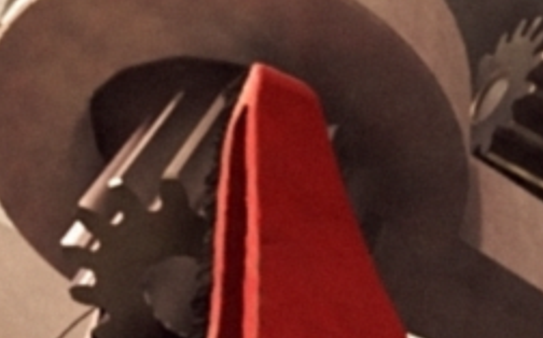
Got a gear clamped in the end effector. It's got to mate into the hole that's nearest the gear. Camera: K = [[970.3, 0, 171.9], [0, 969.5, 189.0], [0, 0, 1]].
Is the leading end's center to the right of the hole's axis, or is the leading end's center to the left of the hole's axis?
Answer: Right
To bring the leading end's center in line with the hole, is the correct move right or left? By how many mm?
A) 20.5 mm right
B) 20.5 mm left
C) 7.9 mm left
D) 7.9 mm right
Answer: C
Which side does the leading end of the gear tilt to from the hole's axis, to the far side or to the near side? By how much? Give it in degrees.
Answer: Far side, 2.4 deg
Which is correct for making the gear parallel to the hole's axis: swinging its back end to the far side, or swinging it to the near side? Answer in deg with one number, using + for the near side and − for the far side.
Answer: -2.4
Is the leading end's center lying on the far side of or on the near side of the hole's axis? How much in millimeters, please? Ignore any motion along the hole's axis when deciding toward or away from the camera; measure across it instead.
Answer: Near side, 2.2 mm
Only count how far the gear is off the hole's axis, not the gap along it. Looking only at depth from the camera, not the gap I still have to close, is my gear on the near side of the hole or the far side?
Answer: It's on the near side.
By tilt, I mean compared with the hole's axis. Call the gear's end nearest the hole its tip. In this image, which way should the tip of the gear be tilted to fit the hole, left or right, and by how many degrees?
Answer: Left, 9.0 degrees
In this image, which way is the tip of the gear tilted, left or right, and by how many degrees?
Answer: Right, 9.0 degrees
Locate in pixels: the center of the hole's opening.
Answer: [207, 179]
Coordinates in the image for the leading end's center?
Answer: [252, 199]
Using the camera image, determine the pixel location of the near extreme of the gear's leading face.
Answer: [289, 93]
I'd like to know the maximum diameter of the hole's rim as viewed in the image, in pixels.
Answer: 289 px
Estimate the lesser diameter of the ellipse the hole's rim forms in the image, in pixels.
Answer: 215 px
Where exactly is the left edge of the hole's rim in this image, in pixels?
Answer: [69, 137]
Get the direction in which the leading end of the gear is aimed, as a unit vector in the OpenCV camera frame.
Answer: [0.38, -0.56, 0.74]
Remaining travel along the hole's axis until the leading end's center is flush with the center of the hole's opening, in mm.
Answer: 3.8 mm
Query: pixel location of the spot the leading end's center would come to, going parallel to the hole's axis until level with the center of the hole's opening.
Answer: [256, 184]
